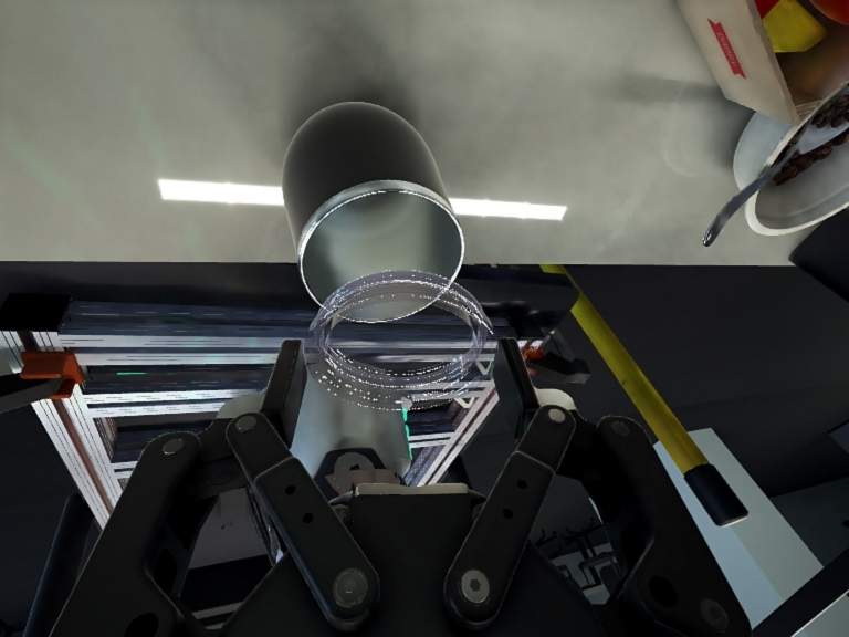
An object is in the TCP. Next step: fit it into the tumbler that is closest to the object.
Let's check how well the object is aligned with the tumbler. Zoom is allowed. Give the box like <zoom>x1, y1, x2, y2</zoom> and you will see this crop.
<zoom>210, 110, 560, 460</zoom>
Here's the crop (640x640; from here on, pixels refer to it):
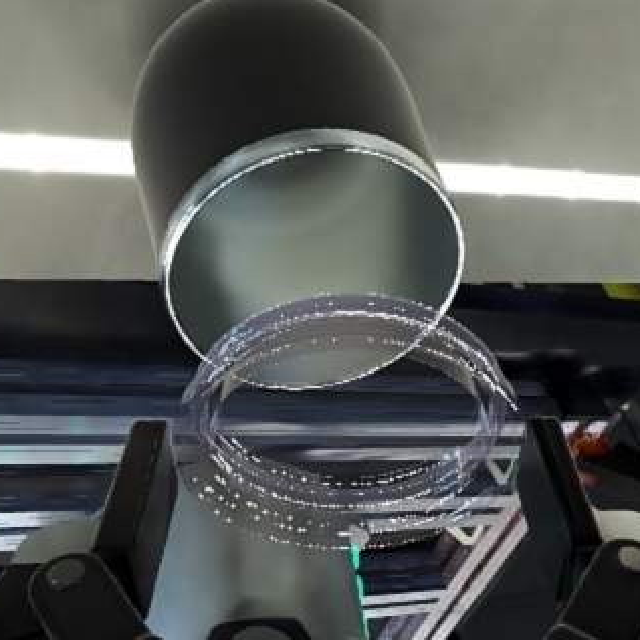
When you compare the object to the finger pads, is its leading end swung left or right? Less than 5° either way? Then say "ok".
ok
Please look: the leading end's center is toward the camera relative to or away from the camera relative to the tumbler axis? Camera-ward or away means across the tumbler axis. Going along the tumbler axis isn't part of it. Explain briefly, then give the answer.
Leading end at (350, 402), tumbler at (320, 284)
Gap along the axis ≈ 33.6 mm
Pushed straight in, it lands at (322, 310)
Its miss has a component of 25.3 px away from the camera
Scale that way ≈ 2.89 px/mm
Offset = 25.3 / 2.89 = 8.8 mm
=> Away
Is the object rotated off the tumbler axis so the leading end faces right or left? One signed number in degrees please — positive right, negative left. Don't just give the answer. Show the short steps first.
Leading end at (350, 402)
10 mm back along its center line: (350, 435)
If it were straight, that would be at (359, 434)
The difference has a component of 9.0 px left
At about 4.4 px/mm, that's 9.0 / 4.4 = 2.0 mm
Its rear end leans asin(2.0 / 10) = 12° that way, so its leading end points right
=> 12
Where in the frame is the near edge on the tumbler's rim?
(283, 158)
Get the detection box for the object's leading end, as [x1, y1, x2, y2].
[200, 291, 496, 485]
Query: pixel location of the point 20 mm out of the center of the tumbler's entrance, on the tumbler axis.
(337, 336)
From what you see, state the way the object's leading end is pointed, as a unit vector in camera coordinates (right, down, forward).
[-0.05, -0.74, 0.67]
